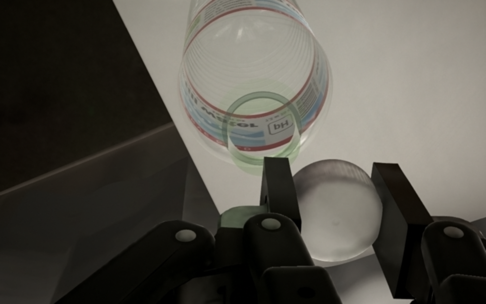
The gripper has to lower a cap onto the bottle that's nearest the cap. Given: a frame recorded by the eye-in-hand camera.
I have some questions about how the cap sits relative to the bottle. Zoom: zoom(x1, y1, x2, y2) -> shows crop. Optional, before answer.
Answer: zoom(210, 0, 470, 260)
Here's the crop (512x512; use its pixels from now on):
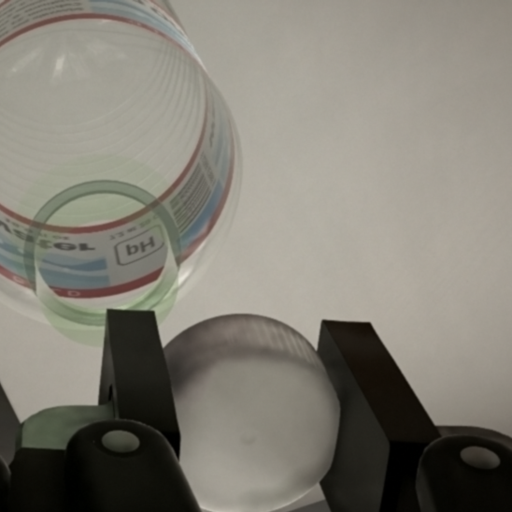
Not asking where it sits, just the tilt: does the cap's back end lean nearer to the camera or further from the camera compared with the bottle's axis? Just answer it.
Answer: Nearer
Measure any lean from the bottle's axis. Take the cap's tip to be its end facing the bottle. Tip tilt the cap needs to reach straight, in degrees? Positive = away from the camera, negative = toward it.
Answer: -4.7°
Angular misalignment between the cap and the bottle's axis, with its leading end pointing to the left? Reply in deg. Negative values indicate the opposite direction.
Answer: -0.3
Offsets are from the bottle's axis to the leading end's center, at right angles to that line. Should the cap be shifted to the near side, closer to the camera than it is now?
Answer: Yes
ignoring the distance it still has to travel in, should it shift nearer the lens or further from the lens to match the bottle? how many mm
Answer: nearer the lens, 7.8 mm
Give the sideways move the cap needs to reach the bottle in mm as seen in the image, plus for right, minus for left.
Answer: -15.2 mm
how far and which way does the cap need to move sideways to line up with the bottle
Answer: 15.2 mm left
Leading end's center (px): (235, 398)
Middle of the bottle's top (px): (102, 257)
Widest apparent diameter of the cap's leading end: 188 px
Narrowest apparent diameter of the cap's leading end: 163 px
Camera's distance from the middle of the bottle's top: 19.8 cm
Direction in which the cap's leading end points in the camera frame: [-0.01, -0.39, 0.92]
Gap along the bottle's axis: 0.0403 m
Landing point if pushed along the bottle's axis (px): (196, 275)
